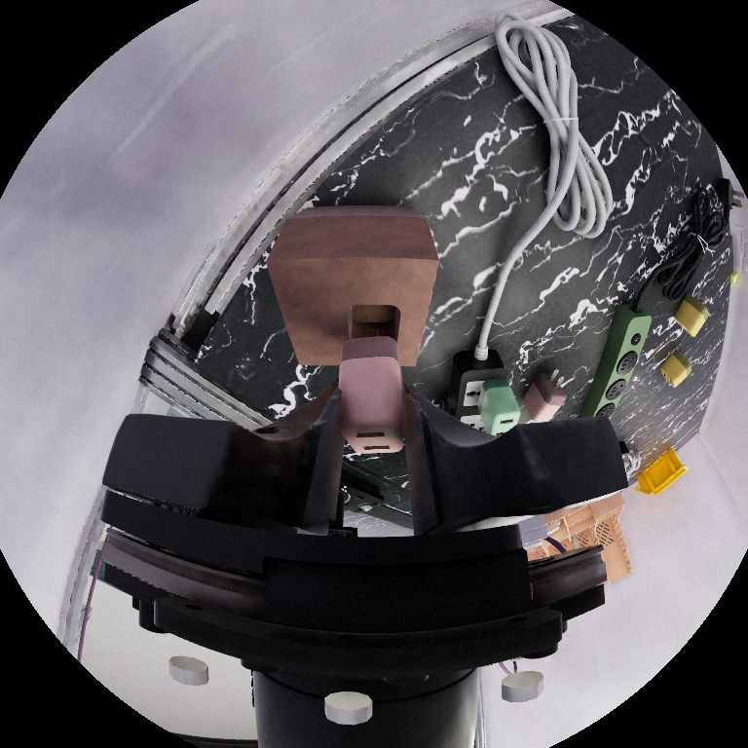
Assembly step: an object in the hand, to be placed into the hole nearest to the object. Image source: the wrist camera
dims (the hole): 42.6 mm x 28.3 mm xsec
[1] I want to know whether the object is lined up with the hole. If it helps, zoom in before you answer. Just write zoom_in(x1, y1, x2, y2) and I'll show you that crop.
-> zoom_in(260, 250, 460, 450)
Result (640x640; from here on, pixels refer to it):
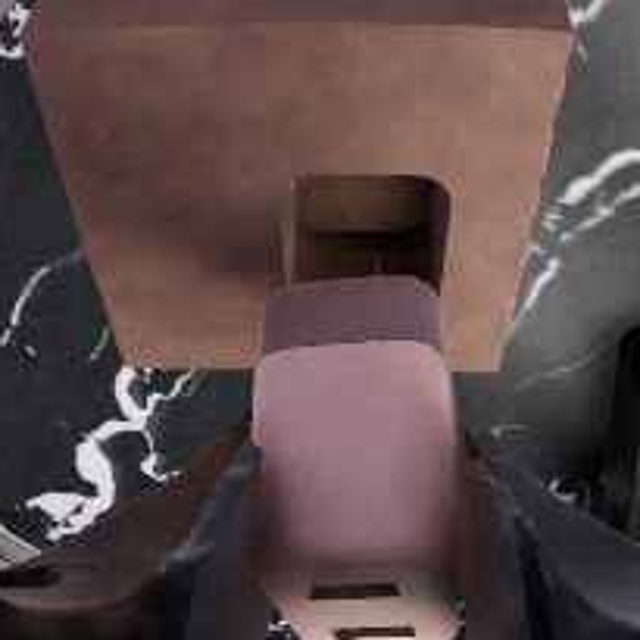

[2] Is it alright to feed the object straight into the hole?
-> Not yet. Turn the object 10° clockwise, as seen from its rear end. Then push it straight in.

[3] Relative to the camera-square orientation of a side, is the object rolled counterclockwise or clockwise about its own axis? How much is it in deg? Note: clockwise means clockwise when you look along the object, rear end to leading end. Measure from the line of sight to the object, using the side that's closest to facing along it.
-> 10° counterclockwise

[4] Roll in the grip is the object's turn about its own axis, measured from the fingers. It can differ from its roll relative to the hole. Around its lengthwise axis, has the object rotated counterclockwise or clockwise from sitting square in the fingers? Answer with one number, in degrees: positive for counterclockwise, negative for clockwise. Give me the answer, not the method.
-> 8
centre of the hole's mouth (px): [364, 261]
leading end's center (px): [366, 276]
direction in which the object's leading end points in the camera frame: [0.01, -0.84, 0.54]
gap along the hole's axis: 3 mm
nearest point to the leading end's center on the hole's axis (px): [364, 275]
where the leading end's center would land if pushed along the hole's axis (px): [366, 262]
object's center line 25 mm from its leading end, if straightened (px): [366, 397]
